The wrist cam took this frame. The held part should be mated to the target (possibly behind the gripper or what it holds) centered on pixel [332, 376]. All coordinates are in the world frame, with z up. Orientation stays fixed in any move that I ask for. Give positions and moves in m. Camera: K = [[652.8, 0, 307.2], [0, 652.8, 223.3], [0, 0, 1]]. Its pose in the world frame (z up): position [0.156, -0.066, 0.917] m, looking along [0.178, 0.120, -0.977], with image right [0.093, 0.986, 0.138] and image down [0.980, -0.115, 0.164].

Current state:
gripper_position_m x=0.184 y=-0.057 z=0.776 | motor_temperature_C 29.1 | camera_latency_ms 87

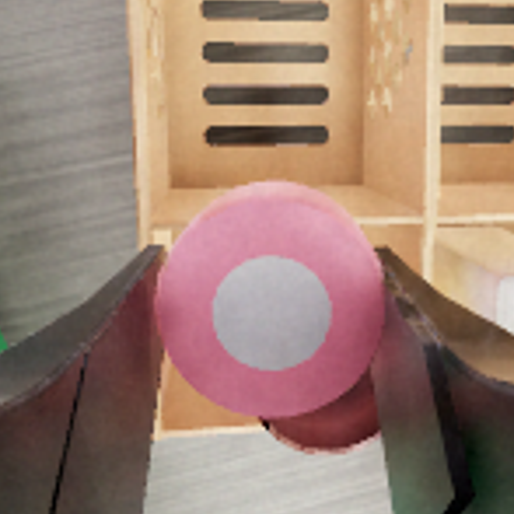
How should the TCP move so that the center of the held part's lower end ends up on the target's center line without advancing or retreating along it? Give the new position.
x=0.211 y=-0.045 z=0.776
